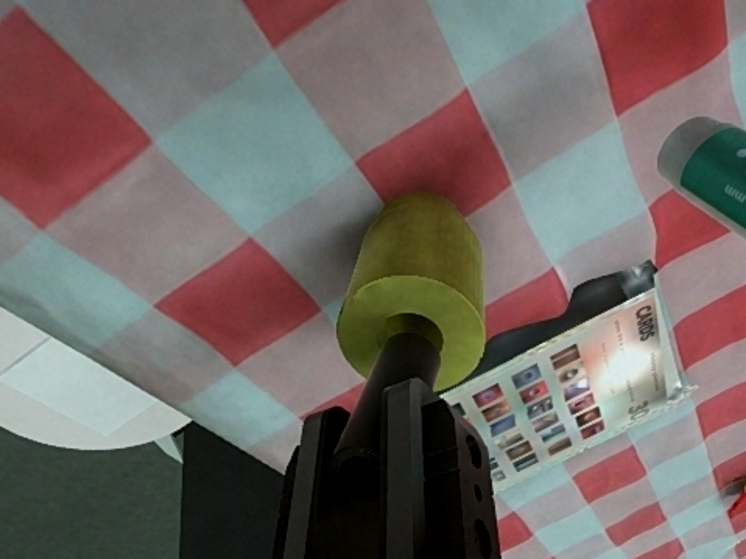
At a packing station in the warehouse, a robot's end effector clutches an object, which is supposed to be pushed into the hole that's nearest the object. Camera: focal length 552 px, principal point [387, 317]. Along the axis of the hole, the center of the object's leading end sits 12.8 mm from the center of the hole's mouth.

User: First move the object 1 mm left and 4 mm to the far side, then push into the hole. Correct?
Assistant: No. Swing the object's back end 8° right and 7° to the far side, pivoting on its leading end. Then make that move, and guide it straight in.

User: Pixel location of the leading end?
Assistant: [410, 359]

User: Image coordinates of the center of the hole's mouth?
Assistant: [409, 340]

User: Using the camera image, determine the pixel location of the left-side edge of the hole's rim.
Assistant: [376, 335]

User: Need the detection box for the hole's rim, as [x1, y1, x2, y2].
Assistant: [376, 313, 443, 365]

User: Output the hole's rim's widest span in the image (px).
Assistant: 67

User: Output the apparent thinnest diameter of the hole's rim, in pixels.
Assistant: 52

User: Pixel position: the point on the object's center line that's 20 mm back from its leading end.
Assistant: [392, 404]

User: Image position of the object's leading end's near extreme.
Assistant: [415, 332]

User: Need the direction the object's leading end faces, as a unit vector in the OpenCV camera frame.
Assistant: [0.25, -0.45, 0.86]

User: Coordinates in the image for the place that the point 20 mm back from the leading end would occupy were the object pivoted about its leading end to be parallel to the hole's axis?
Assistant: [402, 415]

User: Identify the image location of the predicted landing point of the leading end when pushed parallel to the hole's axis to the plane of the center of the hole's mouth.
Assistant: [414, 329]
